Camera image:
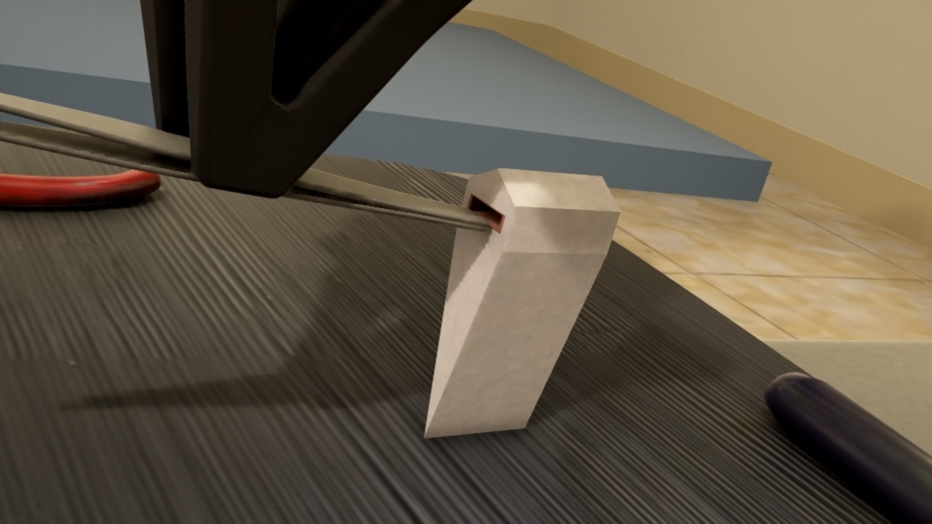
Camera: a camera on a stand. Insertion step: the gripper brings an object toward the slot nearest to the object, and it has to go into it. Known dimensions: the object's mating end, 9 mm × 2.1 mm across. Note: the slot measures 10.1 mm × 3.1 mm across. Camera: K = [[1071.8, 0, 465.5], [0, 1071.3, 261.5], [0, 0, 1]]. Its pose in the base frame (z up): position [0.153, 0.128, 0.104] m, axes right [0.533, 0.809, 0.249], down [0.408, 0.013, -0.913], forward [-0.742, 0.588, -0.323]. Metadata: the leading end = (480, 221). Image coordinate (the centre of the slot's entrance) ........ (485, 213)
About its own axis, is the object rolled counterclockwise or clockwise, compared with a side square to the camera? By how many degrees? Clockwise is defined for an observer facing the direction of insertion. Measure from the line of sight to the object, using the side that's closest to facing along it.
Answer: Clockwise, 15.1°

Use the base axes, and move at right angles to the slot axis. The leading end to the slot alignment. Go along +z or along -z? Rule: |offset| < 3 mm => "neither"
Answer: neither

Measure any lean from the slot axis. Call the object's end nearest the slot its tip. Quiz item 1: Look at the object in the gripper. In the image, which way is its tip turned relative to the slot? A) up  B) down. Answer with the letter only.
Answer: B

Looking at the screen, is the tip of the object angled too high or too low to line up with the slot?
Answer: Too low

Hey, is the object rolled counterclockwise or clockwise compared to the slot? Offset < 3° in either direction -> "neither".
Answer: neither

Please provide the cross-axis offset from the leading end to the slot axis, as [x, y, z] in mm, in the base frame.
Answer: [0.1, 0.0, 1.7]

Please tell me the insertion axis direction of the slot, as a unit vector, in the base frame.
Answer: [0.00, 1.00, 0.00]

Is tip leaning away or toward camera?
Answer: away

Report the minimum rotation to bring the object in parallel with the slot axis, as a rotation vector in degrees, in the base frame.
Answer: [9, 0, -5]
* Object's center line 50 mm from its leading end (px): (254, 172)
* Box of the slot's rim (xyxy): [468, 195, 502, 231]

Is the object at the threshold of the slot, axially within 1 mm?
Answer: Yes
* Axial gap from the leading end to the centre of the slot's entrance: 1 mm
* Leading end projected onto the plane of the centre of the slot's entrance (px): (482, 221)
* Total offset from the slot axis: 2 mm
